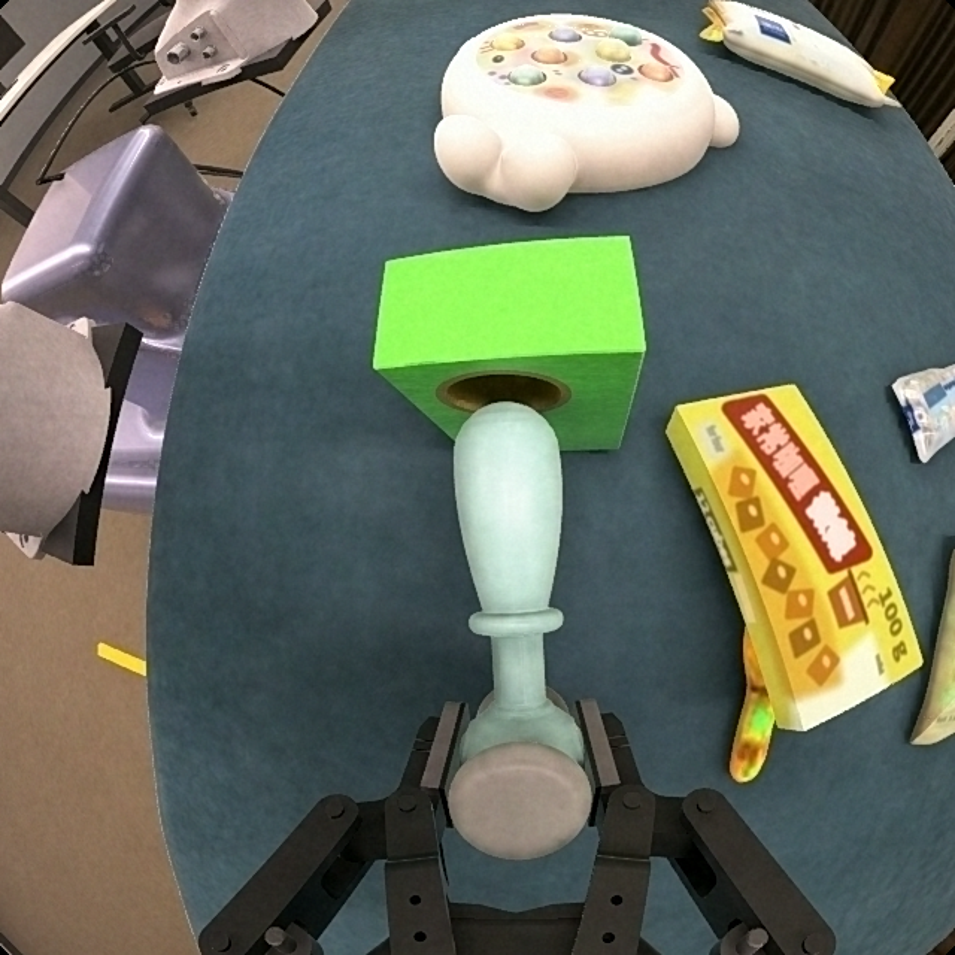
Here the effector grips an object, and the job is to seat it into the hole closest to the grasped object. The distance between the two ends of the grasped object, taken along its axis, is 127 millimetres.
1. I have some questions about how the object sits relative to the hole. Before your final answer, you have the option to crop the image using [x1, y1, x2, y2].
[240, 260, 770, 790]
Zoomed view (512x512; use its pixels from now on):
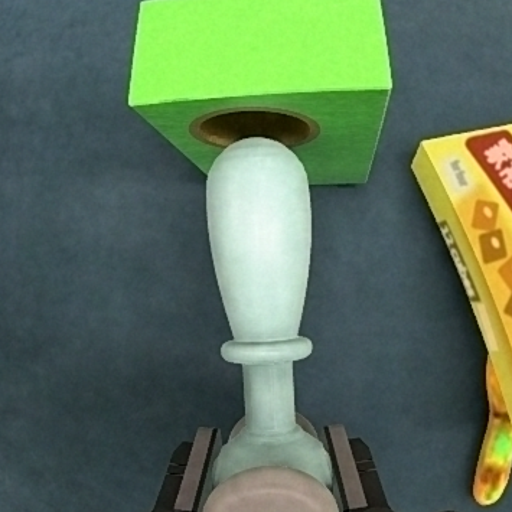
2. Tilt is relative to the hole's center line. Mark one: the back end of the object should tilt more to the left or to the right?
left
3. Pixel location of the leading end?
(253, 139)
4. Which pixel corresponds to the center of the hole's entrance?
(254, 131)
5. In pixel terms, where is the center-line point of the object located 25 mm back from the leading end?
(258, 216)
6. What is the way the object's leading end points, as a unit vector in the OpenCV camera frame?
[-0.05, -0.98, 0.20]
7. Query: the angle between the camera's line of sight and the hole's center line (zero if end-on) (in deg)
69.8
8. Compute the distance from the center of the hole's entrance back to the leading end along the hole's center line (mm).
2.7
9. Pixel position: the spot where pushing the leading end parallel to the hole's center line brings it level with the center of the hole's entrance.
(254, 131)
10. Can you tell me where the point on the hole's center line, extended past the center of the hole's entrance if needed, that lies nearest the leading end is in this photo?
(254, 139)
